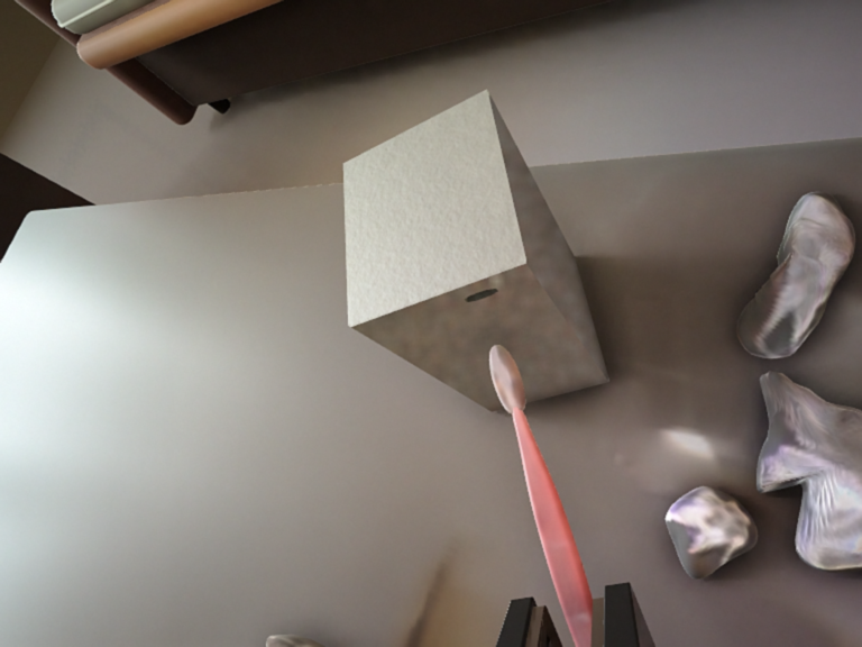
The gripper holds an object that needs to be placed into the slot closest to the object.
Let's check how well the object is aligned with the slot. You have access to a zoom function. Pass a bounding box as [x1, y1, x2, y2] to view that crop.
[390, 260, 630, 500]
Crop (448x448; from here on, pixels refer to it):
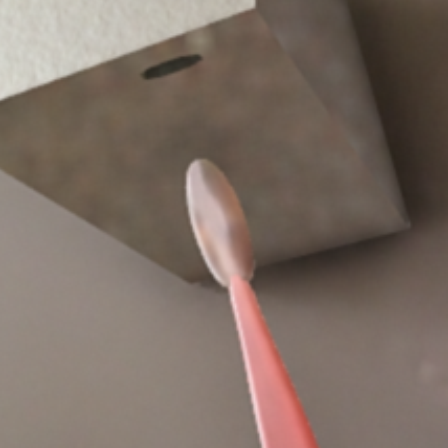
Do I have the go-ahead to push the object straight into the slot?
No. Swing the object's back end 7 degrees left, pivoting on its leading end. Move the object 1.2 mm left and 11.6 mm to the near side. Then slide it straight in.
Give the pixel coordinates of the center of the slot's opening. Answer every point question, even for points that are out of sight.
(171, 66)
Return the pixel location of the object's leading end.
(198, 162)
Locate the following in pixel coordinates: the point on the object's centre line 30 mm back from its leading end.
(275, 399)
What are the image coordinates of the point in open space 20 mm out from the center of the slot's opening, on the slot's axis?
(198, 224)
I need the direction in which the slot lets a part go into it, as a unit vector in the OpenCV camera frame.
[-0.10, -0.88, 0.46]
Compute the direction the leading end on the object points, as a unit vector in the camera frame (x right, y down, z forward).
[-0.22, -0.85, 0.49]
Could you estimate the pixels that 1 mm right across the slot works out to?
8.5
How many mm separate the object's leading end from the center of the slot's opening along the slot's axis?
7.6 mm
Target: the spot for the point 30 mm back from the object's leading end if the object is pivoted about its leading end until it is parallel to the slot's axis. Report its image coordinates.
(242, 407)
